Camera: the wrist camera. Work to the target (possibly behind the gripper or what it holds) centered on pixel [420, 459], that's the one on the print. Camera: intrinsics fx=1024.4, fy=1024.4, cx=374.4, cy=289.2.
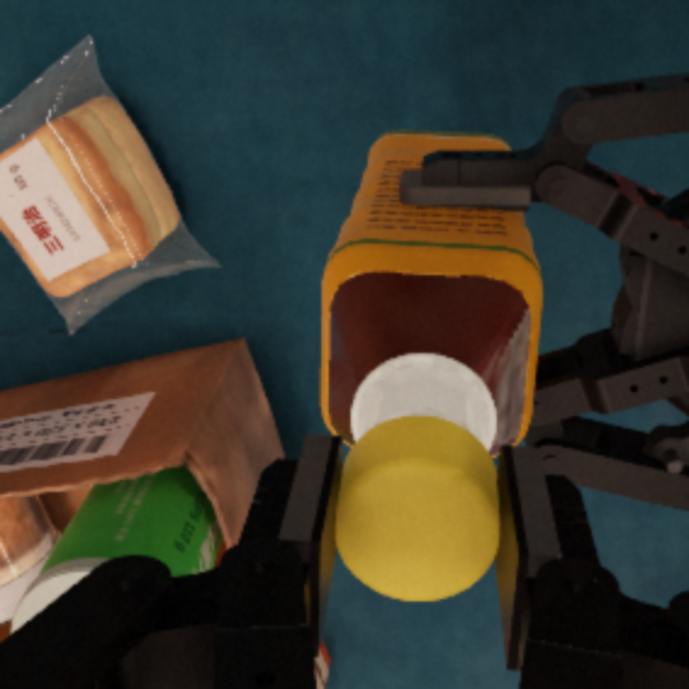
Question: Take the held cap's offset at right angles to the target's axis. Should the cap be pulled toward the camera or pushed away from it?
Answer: pushed
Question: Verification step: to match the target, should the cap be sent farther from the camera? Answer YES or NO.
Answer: YES
